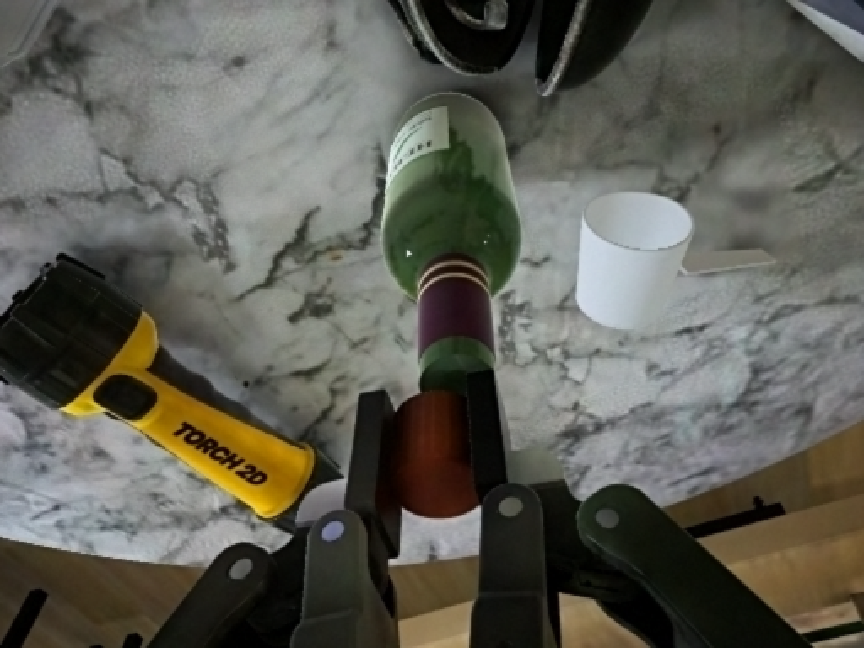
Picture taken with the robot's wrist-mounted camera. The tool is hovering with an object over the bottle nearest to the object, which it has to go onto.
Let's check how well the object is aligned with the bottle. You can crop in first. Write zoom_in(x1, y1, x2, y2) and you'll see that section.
zoom_in(340, 330, 540, 530)
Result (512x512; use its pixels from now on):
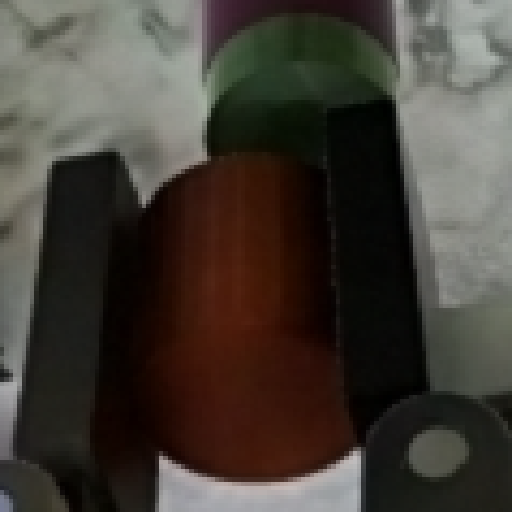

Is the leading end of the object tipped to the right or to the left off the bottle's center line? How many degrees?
0°

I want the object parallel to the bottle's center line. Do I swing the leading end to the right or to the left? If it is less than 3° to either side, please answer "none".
none

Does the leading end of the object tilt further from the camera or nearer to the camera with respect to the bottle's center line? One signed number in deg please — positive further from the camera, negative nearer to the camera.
-1

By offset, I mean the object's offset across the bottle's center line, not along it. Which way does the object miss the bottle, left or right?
left

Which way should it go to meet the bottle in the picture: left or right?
Right

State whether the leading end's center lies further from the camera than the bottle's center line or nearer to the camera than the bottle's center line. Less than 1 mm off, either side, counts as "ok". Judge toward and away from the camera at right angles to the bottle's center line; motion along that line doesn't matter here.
further

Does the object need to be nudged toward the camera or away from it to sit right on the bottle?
Toward it

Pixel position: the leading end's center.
(253, 237)

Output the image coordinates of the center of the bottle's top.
(303, 139)

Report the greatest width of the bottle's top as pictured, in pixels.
200

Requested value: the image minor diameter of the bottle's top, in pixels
150

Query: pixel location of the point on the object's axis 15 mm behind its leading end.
(254, 352)

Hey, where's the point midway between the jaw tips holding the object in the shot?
(246, 195)

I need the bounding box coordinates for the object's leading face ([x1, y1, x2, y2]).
[137, 151, 369, 316]

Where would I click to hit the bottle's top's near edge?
(302, 60)

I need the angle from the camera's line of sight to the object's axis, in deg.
46

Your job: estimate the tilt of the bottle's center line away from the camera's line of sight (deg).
42

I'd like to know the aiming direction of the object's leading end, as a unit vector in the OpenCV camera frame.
[0.00, -0.61, 0.80]

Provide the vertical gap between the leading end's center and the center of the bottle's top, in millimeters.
6.0

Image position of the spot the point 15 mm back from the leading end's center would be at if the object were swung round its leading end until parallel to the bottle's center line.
(254, 350)

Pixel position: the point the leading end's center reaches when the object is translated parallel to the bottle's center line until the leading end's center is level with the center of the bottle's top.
(253, 196)
